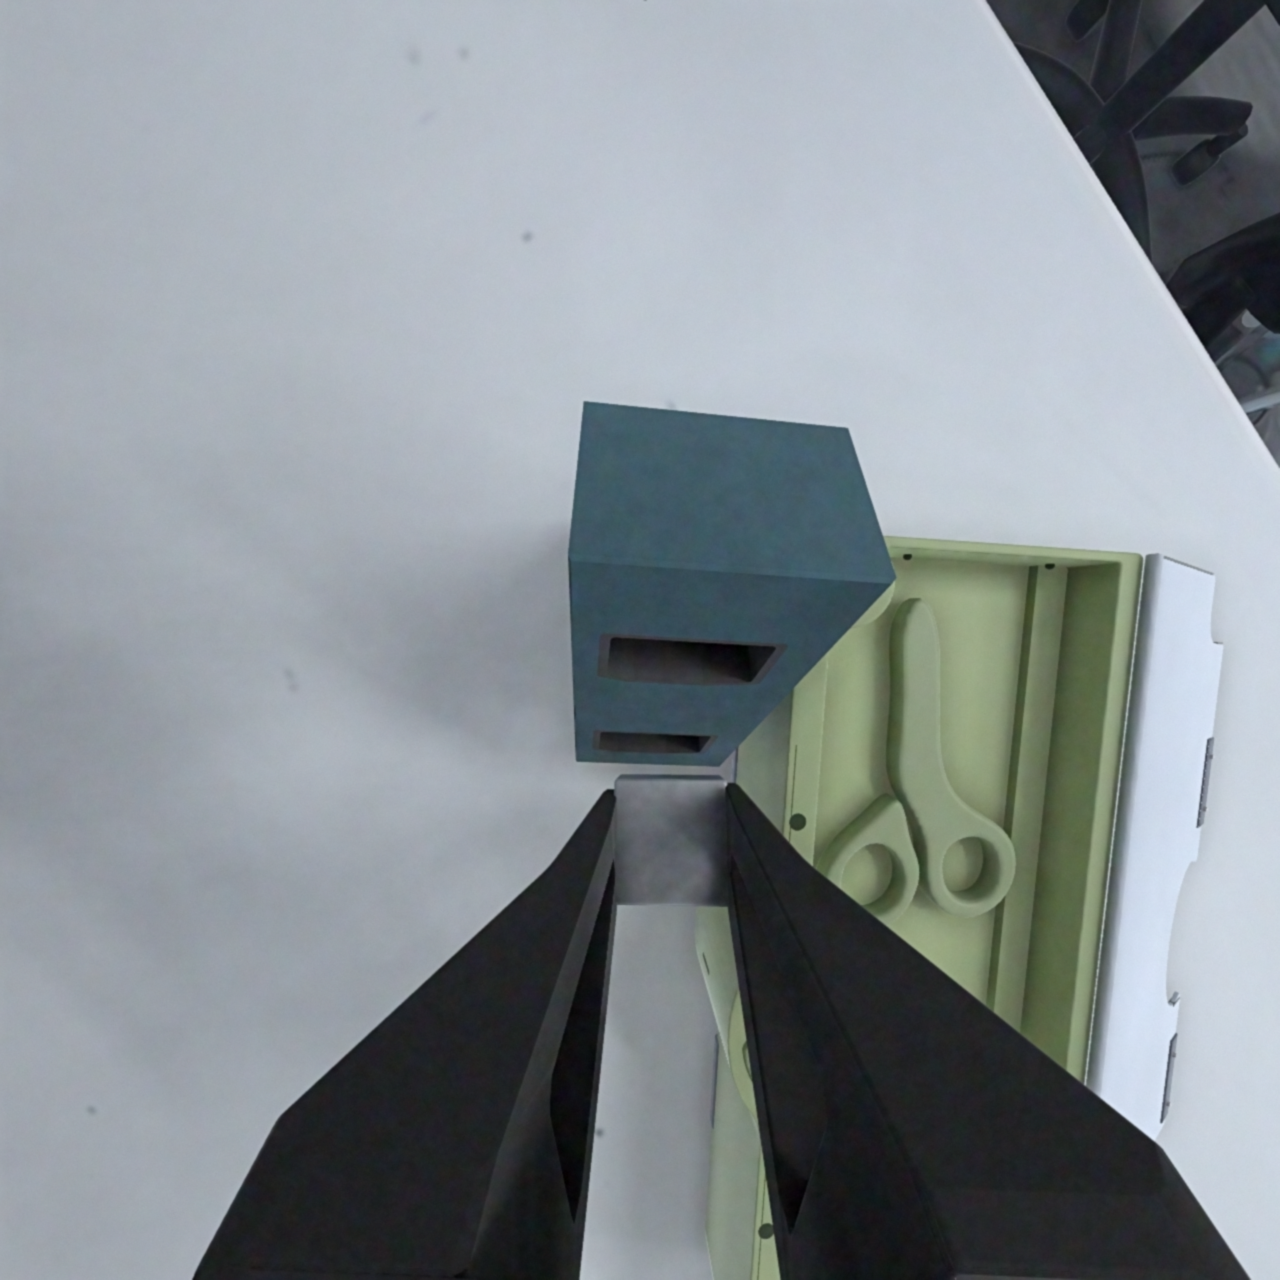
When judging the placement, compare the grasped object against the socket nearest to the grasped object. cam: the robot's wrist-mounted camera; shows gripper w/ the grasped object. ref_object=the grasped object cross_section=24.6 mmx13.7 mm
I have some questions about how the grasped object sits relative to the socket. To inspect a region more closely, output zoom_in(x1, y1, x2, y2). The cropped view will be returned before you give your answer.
zoom_in(540, 700, 830, 990)
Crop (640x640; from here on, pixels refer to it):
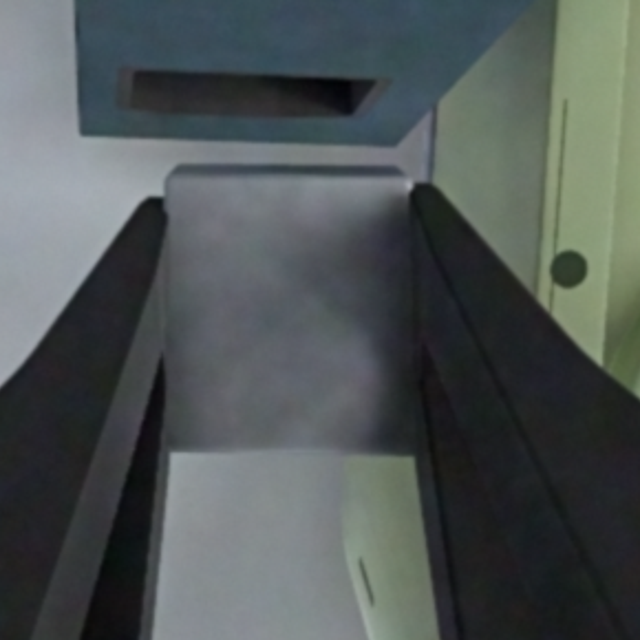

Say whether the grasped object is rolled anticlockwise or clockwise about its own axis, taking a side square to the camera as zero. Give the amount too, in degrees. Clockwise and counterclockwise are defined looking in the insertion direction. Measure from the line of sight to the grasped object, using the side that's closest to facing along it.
Clockwise, 1 deg

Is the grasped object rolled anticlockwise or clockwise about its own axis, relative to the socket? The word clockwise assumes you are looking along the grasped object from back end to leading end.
Anticlockwise

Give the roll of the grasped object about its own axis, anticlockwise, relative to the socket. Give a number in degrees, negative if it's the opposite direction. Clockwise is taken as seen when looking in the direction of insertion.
9

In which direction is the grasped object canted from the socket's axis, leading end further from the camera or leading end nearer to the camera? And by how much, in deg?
Nearer, 19 deg

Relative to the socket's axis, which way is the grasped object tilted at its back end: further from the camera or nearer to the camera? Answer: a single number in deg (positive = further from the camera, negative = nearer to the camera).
19

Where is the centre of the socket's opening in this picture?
(248,96)

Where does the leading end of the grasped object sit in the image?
(287,168)

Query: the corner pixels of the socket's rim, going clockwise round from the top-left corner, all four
(133,69), (378,79), (349,119), (129,111)

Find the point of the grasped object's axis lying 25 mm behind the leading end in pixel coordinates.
(289,428)

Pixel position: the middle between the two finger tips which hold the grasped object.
(287,236)

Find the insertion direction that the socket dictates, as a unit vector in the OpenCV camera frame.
[0.01, -0.87, 0.50]

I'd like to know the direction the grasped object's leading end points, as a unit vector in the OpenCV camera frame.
[0.00, -0.98, 0.18]

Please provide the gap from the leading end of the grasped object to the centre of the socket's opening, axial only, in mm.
8.0 mm

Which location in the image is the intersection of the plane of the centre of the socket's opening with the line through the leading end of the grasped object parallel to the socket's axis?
(285,94)

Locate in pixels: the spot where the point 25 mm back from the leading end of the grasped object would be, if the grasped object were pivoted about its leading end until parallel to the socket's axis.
(294,441)

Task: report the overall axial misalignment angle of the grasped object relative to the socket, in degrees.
19 deg
